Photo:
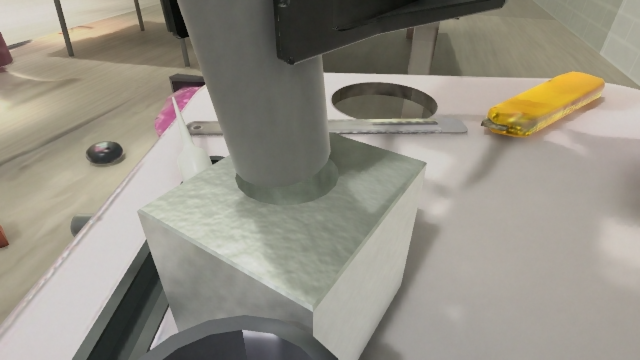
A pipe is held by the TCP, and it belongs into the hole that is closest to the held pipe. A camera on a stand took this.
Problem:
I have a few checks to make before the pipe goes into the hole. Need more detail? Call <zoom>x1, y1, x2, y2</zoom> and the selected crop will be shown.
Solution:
<zoom>150, 0, 440, 290</zoom>
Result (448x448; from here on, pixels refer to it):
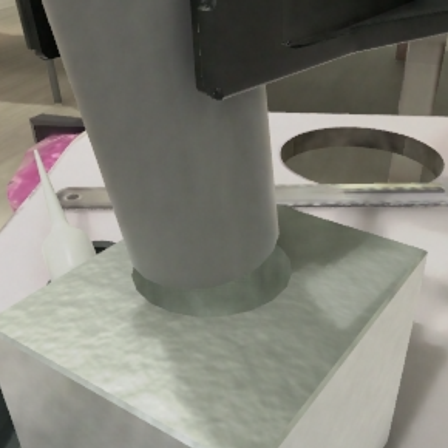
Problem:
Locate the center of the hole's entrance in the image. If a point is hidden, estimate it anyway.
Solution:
(212, 267)
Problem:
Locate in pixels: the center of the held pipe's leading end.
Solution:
(203, 235)
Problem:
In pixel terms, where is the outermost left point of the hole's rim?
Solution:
(131, 270)
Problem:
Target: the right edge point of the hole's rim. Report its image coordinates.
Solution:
(291, 264)
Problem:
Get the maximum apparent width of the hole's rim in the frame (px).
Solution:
159
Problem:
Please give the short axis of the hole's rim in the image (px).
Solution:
88
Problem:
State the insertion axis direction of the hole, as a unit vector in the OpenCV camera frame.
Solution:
[-0.02, 0.82, 0.57]
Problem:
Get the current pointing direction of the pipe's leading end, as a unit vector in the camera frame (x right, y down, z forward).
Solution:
[0.09, 0.71, 0.70]
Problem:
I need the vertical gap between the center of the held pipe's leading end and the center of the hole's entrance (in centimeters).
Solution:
0.75
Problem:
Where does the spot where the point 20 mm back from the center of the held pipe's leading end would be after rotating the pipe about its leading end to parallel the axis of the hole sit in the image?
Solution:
(197, 125)
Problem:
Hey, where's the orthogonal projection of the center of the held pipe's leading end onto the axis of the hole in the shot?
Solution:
(211, 232)
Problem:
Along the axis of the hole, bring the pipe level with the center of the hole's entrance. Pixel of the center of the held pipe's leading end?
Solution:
(205, 270)
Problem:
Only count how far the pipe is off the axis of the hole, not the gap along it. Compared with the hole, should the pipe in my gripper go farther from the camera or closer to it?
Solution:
It should go farther from the camera.
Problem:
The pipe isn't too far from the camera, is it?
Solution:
No, it isn't.
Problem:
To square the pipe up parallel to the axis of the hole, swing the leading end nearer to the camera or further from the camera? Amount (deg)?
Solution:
9° nearer
